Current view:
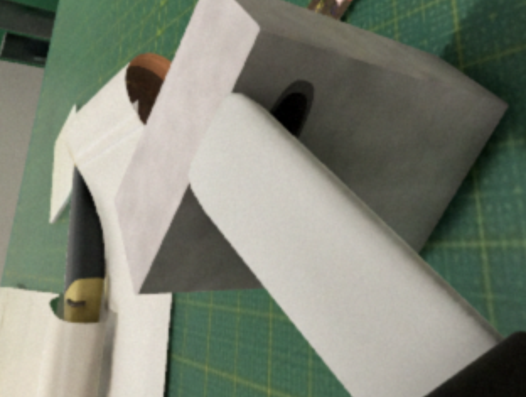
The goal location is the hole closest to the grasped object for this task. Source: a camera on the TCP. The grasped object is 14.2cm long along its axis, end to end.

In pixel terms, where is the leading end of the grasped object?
[207, 132]
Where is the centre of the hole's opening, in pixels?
[273, 147]
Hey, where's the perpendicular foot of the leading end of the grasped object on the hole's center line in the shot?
[274, 150]
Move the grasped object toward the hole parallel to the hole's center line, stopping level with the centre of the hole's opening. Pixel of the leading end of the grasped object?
[206, 130]
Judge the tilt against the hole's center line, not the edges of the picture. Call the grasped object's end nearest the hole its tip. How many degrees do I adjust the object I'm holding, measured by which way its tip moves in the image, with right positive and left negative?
11°
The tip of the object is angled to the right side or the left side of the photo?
It is angled to the left side.
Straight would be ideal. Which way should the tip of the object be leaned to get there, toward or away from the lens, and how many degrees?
Away from the lens, 20°
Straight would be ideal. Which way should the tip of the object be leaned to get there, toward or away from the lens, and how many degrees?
Away from the lens, 20°
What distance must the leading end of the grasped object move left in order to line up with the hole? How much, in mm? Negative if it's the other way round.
-9
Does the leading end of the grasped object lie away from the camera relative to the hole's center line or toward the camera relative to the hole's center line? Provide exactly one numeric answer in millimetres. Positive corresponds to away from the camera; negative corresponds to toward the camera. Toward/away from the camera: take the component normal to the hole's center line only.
-13
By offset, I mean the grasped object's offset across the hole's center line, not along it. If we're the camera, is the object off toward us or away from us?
toward us
